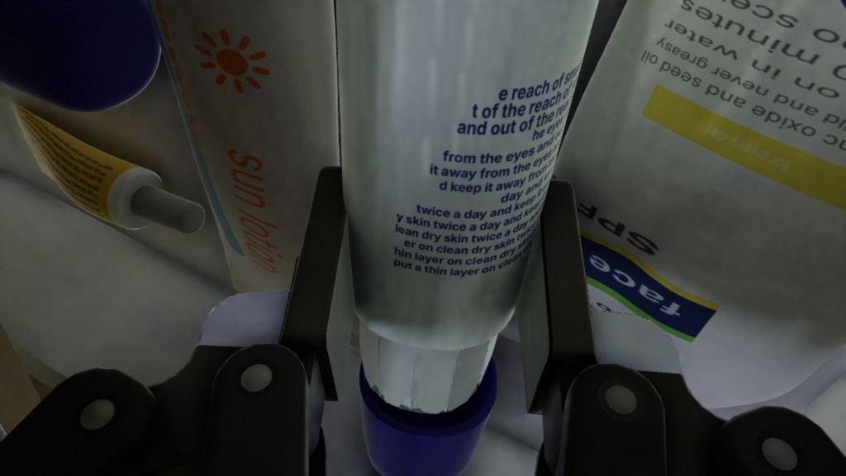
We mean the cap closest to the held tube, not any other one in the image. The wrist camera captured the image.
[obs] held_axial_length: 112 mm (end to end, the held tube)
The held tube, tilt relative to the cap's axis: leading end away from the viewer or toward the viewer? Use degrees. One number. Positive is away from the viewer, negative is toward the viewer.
+6.1
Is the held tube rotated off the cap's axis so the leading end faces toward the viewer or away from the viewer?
Away
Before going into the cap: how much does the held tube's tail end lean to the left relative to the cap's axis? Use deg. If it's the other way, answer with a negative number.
+0.5
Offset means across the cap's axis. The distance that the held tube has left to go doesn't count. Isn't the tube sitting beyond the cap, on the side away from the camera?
No
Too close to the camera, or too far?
Too close.
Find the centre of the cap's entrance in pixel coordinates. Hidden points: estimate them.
[429, 371]
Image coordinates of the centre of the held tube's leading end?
[424, 355]
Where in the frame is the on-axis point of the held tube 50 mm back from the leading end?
[443, 203]
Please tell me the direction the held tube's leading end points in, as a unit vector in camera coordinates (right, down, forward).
[-0.07, 0.71, 0.70]
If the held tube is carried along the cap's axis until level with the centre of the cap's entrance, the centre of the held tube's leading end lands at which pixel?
[421, 376]
